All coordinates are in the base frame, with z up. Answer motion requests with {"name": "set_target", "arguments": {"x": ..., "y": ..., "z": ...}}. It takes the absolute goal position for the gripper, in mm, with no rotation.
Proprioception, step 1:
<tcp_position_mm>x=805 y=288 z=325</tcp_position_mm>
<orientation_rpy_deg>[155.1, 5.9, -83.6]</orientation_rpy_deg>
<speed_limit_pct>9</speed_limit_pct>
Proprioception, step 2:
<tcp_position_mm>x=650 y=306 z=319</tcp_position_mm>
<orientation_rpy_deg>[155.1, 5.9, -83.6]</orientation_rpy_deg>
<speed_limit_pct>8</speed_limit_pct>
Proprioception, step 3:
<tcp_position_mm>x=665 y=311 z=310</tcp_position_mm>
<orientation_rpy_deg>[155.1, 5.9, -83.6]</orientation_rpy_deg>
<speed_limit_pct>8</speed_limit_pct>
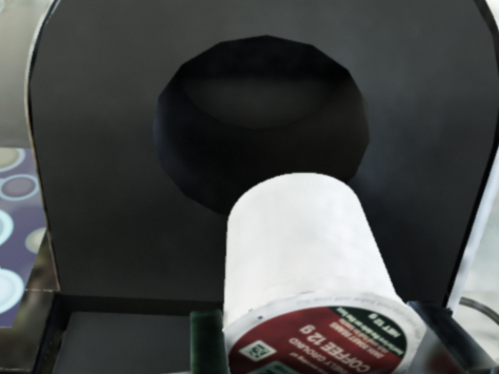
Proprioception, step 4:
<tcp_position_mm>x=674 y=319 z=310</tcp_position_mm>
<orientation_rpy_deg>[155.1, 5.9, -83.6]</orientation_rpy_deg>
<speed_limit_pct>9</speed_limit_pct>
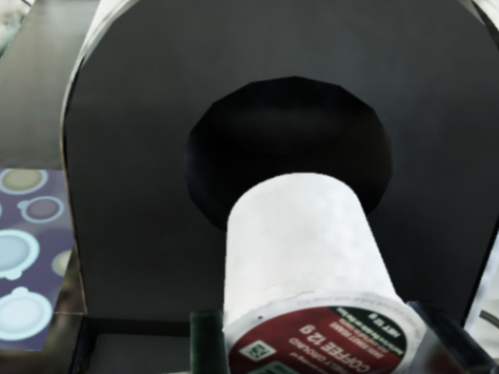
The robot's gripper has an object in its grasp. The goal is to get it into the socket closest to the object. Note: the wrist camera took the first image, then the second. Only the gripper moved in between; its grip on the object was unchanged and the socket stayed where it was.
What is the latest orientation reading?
[155.1, 5.9, -83.6]

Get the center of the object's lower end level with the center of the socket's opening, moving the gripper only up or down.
{"name": "set_target", "arguments": {"x": 674, "y": 319, "z": 306}}

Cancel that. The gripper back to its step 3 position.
{"name": "set_target", "arguments": {"x": 665, "y": 311, "z": 310}}
